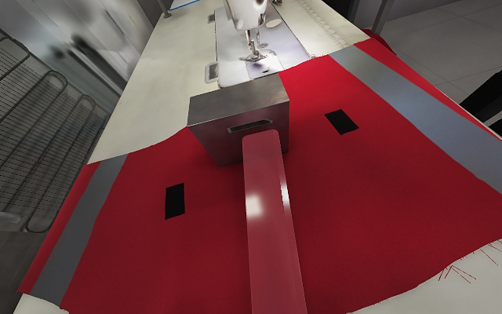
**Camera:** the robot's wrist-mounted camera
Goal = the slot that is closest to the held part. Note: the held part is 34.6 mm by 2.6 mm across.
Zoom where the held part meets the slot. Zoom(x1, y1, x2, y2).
zoom(160, 64, 410, 314)
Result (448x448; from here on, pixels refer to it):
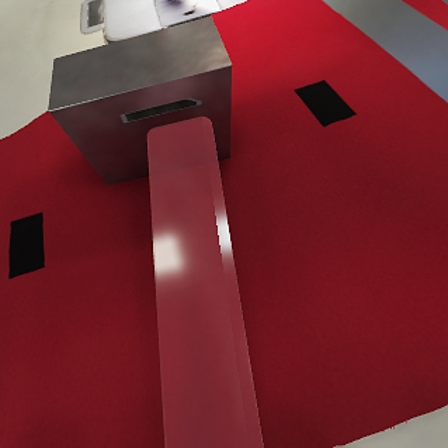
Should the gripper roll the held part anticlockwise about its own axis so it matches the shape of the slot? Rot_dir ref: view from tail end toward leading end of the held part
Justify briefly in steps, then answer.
Across its leading end, its midline runs from [149, 130] to [207, 116]
Matched to the slot, that would run from [148, 127] to [208, 118]
So it's rolled about 9° anticlockwise
Final answer: no
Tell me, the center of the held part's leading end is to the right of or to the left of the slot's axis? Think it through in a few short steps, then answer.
Leading end at [177, 123], slot at [161, 109]
Gap along the axis ≈ 7.2 mm
Pushed straight in, it lands at [175, 113]
Its miss has a component of 13.7 px to the right
Scale that way ≈ 1.88 px/mm
Offset = 13.7 / 1.88 = 7.3 mm
Final answer: right
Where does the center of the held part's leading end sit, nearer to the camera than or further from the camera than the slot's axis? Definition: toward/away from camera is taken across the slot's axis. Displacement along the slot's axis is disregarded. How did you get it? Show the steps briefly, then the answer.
Leading end at [177, 123], slot at [161, 109]
Gap along the axis ≈ 7.2 mm
Pushed straight in, it lands at [175, 113]
Its miss has a component of 6.7 px further from the camera
Scale that way ≈ 1.31 px/mm
Offset = 6.7 / 1.31 = 5.1 mm
Final answer: further
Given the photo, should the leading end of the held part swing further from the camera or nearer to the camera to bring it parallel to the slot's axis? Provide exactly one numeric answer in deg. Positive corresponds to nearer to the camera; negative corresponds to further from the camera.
-10
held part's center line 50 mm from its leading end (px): [188, 218]
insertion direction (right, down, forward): [-0.14, -0.83, 0.54]
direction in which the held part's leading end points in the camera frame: [-0.07, -0.93, 0.37]
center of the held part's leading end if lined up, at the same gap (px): [162, 119]
